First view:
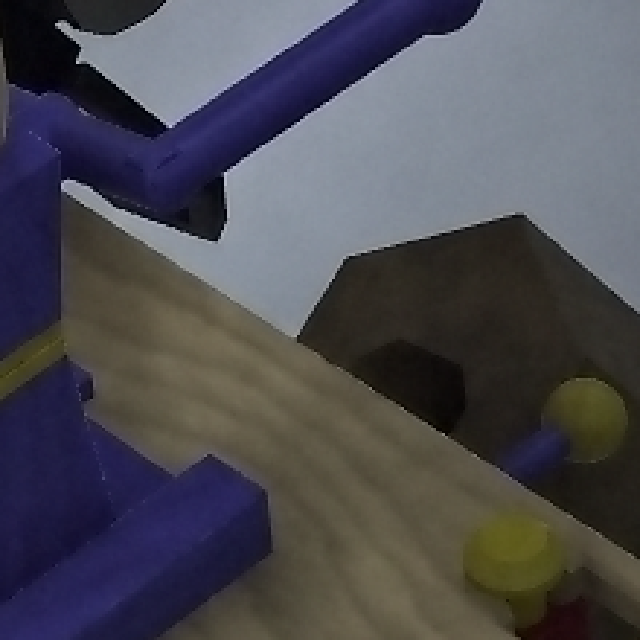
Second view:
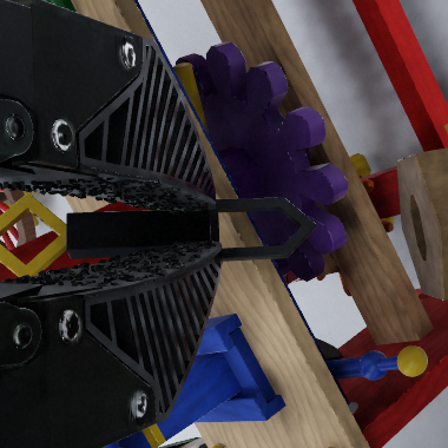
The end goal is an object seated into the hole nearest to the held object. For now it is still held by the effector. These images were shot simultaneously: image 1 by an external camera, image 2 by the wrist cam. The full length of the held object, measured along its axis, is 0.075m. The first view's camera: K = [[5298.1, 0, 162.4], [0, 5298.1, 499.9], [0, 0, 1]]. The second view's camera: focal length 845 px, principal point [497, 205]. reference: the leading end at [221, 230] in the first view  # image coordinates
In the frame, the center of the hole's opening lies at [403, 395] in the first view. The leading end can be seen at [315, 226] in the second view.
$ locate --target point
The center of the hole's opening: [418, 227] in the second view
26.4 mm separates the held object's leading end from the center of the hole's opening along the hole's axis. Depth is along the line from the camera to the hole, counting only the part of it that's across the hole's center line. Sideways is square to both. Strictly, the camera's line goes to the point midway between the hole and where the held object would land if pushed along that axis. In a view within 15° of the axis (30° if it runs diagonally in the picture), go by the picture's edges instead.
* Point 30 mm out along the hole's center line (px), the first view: [219, 249]
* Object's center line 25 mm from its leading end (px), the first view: [41, 88]
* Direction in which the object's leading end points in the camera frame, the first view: [0.69, 0.51, 0.51]
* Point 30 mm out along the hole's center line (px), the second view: [305, 251]
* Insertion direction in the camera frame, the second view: [0.93, -0.19, 0.31]
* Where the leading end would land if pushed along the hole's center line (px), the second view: [416, 206]
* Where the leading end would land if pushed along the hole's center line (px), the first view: [381, 358]
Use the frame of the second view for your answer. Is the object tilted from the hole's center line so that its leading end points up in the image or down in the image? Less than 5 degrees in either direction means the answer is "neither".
Down
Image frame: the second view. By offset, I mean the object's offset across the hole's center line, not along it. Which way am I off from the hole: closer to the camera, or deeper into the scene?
Closer to the camera.
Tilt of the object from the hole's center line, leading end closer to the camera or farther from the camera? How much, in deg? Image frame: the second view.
Farther, 2 degrees
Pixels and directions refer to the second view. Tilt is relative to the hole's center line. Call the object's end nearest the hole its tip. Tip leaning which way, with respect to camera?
Away from the camera.
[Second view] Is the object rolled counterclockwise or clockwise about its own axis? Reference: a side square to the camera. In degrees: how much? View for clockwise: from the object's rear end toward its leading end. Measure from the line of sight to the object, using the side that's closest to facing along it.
Counterclockwise, 17 degrees
